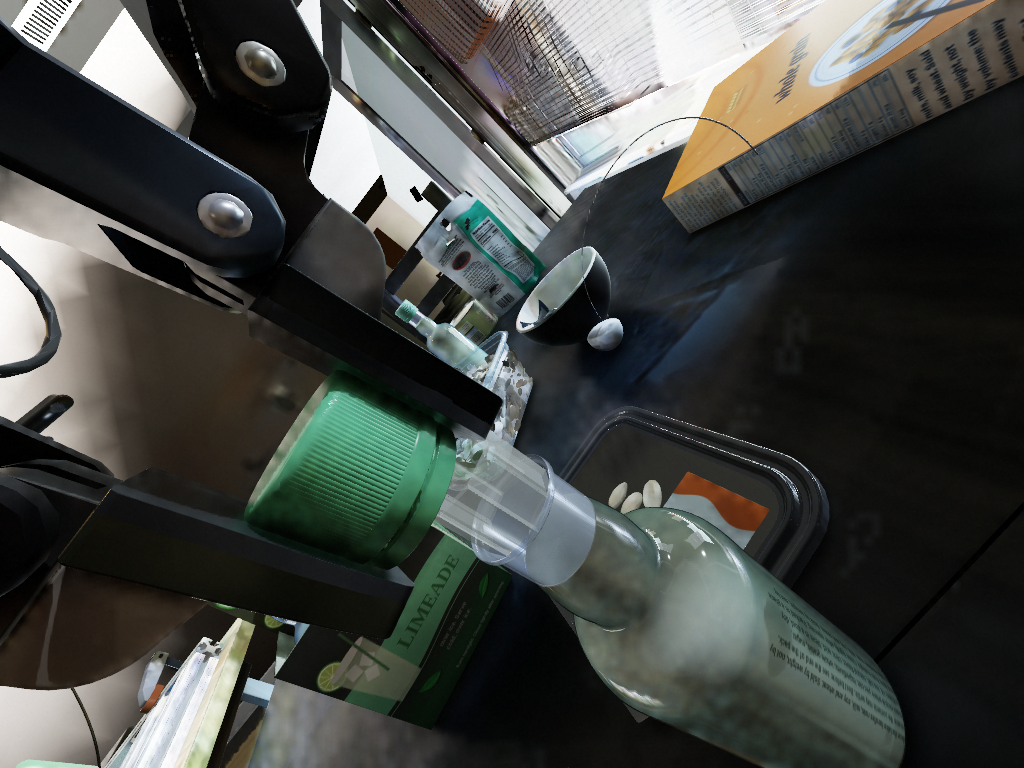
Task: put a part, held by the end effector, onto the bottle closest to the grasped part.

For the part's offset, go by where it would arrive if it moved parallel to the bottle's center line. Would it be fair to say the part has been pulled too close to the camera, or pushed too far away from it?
pulled

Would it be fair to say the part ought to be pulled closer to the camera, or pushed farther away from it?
pushed

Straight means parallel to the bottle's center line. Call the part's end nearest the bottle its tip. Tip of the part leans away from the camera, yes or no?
Yes

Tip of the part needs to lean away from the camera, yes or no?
No

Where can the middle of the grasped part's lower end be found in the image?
[412, 492]

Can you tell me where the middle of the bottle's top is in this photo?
[454, 469]

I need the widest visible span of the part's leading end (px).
157 px

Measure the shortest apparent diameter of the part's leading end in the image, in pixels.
56 px

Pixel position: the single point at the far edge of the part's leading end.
[394, 478]

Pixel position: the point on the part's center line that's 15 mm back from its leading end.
[329, 456]

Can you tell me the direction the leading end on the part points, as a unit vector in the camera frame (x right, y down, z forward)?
[0.75, 0.50, 0.44]

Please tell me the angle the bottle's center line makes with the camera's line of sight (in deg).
68 degrees

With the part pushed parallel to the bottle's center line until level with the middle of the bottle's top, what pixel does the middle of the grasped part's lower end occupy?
[446, 512]

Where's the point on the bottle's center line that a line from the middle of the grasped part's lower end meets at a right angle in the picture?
[425, 450]

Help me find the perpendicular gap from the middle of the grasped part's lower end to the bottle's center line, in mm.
10.5 mm
